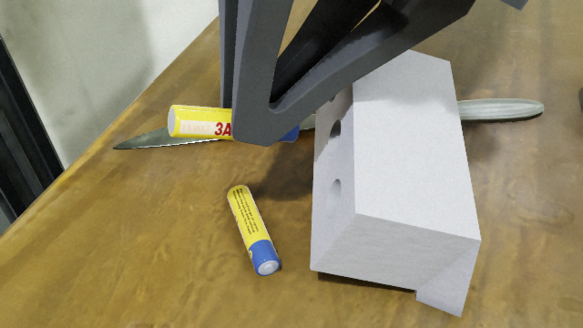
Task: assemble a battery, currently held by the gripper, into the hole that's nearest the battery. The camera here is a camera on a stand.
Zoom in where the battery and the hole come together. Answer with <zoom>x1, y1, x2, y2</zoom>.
<zoom>130, 30, 350, 250</zoom>
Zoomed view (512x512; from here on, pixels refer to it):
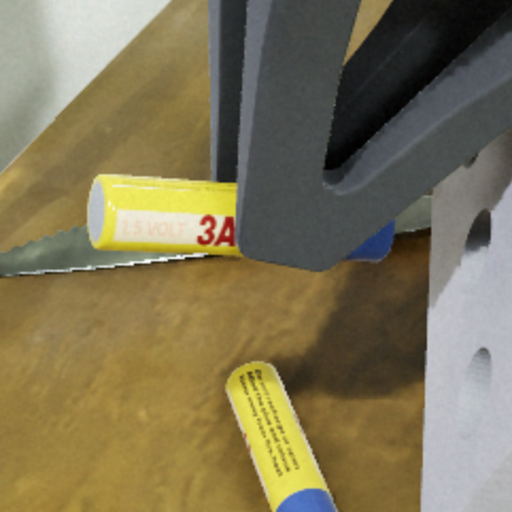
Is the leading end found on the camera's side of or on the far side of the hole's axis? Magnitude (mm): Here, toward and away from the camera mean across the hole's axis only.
far side, 0.1 mm
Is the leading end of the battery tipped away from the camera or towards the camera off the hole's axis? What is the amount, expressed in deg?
away, 17 degrees
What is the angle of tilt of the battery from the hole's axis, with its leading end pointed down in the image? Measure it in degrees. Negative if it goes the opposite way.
-9
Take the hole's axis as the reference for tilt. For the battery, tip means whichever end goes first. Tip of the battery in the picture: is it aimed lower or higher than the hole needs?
higher
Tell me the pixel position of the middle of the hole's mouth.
(475, 250)
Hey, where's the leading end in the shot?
(385, 228)
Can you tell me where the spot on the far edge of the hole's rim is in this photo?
(464, 248)
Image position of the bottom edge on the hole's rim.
(464, 293)
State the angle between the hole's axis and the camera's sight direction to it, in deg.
74 degrees
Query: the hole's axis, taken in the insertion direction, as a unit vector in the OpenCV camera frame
[0.95, 0.22, 0.21]
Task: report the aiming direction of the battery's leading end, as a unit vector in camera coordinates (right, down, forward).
[0.88, 0.02, 0.47]
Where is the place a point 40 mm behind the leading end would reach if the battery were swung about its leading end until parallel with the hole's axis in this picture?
(121, 162)
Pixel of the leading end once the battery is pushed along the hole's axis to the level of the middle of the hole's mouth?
(475, 250)
